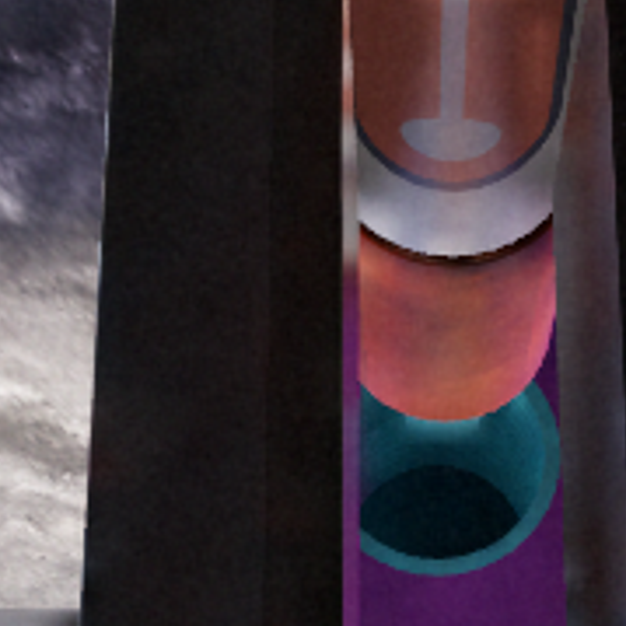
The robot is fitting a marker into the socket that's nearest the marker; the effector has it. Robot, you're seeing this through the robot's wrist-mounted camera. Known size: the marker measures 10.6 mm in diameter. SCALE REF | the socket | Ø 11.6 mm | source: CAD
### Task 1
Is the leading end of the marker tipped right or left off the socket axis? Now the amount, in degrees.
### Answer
0 degrees
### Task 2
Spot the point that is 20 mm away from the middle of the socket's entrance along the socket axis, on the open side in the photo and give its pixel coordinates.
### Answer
[438, 351]
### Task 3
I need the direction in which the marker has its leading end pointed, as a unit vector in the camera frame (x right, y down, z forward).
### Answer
[-0.03, 0.34, 0.94]
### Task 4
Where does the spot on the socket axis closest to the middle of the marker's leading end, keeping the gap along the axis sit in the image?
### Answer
[438, 361]
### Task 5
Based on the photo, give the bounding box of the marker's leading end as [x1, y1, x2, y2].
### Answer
[338, 220, 551, 424]
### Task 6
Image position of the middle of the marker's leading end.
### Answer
[445, 320]
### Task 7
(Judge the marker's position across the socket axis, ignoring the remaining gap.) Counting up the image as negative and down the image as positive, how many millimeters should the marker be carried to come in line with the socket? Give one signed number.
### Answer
+2 mm
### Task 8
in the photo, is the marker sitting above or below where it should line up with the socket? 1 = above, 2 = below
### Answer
1
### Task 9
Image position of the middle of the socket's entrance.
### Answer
[437, 453]
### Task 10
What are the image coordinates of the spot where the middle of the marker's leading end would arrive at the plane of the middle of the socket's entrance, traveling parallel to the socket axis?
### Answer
[443, 417]
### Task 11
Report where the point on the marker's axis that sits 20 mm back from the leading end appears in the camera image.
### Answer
[450, 170]
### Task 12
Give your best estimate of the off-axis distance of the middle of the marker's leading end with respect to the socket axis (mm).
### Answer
2
